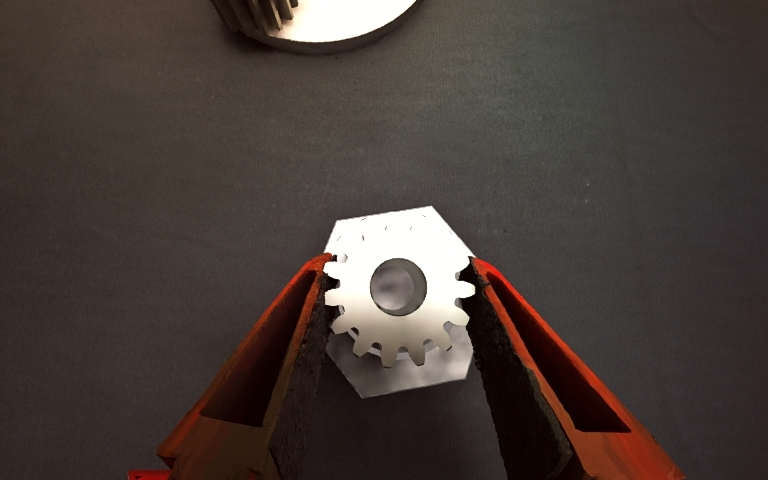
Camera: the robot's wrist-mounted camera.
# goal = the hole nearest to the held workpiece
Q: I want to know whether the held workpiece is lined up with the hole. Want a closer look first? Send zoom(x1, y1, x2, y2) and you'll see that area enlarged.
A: zoom(280, 210, 500, 430)
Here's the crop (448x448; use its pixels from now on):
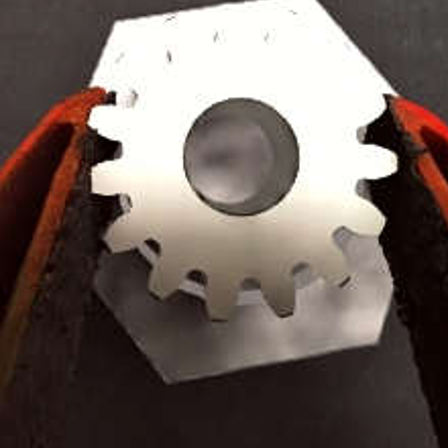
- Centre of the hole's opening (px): (241,177)
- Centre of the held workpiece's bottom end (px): (228,158)
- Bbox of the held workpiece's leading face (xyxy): [106, 39, 350, 285]
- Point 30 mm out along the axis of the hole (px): (259,182)
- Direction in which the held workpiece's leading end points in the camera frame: [-0.04, 0.17, 0.99]
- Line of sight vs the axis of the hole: 4°
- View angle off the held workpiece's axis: 4°

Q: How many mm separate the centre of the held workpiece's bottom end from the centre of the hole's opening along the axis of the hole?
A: Can't tell exactly when looking along the axis: about 0 to 12 mm. A look from the side would help.
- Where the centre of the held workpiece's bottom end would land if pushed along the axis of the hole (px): (227,158)

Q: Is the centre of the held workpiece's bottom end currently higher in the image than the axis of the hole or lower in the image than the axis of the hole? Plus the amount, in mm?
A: 3.3 mm higher

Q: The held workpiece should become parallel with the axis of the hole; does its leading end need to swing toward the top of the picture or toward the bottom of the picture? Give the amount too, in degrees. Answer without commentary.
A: 0°
